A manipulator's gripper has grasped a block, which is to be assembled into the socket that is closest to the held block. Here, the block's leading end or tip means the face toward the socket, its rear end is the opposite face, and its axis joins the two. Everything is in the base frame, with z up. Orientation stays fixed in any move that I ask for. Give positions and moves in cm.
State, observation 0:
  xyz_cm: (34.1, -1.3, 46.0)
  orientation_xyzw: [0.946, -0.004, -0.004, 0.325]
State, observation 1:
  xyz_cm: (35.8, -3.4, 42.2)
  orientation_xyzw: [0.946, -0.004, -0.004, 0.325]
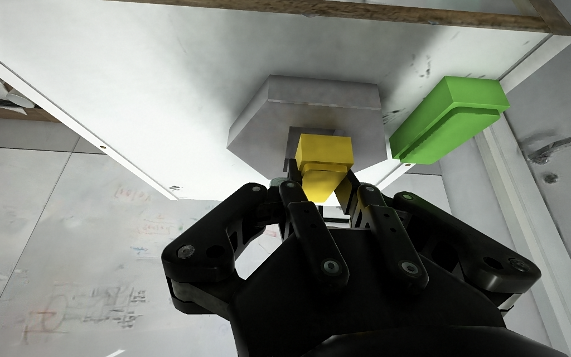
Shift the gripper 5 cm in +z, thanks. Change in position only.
(0.0, 0.0, 5.0)
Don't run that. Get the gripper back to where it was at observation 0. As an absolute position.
(34.1, -1.3, 46.0)
